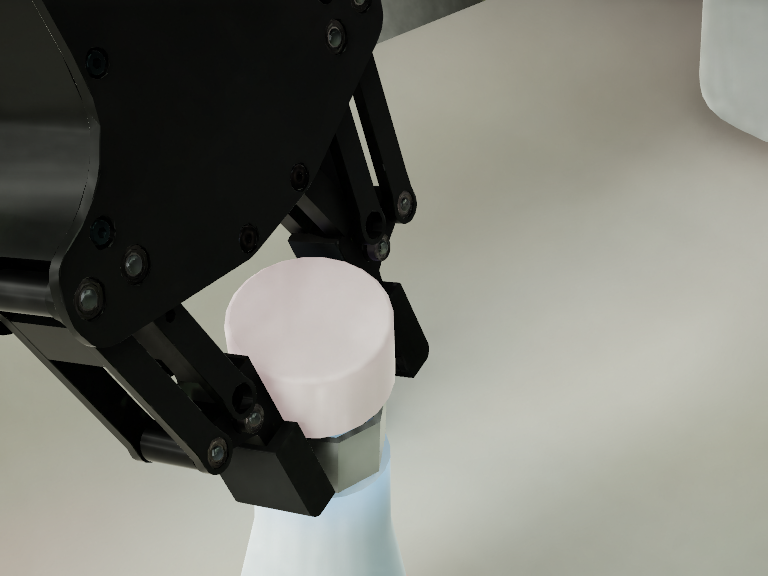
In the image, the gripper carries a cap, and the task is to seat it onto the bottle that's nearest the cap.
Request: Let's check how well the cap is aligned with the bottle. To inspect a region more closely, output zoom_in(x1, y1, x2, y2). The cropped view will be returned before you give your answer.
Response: zoom_in(240, 250, 470, 480)
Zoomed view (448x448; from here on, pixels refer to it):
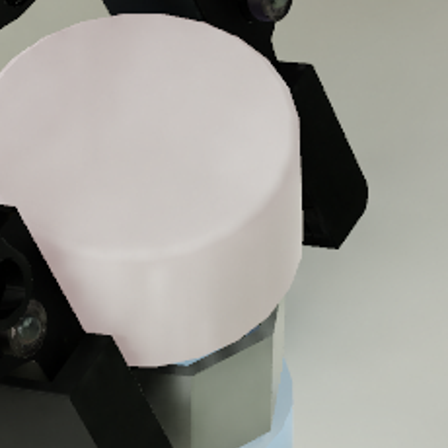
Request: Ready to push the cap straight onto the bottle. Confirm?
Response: Not yet. Tilt the cap's back end 3 deg right and 10 deg farther from the camera, pivoting on its leading end. Move the cap 0.15 cm right. Then push it straight on.
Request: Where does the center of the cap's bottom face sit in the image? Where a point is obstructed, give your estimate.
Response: [144, 238]
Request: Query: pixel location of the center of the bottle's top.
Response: [160, 288]
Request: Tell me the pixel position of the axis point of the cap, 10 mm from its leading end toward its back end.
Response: [138, 170]
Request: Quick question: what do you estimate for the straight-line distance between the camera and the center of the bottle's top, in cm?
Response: 30.4 cm
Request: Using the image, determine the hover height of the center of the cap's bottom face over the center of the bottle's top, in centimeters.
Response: 0.57
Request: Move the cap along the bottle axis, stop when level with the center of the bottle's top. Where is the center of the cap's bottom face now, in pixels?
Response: [144, 284]
